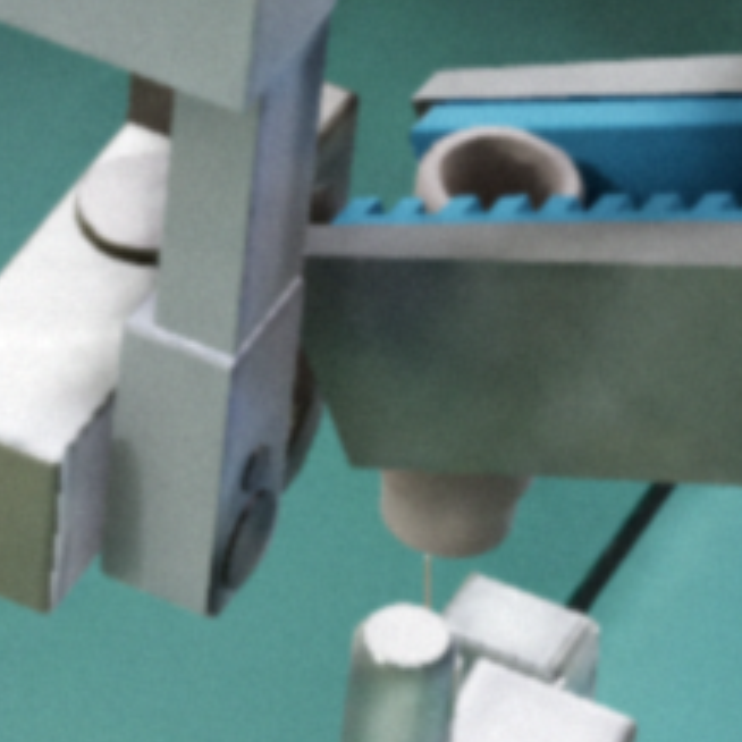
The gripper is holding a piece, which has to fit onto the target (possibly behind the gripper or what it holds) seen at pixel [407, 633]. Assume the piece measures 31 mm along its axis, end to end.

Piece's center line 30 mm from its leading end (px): (500, 183)
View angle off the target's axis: 46.8°
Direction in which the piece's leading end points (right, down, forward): [-0.09, 0.70, 0.71]
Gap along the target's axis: 12.5 mm
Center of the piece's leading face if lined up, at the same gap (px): (424, 500)
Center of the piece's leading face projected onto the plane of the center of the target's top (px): (429, 643)

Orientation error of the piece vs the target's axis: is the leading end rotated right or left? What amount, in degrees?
Left, 1.3°

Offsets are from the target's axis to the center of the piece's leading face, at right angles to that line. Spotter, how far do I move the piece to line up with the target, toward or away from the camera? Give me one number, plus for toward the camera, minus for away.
-0.7 mm

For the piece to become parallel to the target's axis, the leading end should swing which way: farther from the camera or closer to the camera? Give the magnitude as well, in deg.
Closer, 1.5°
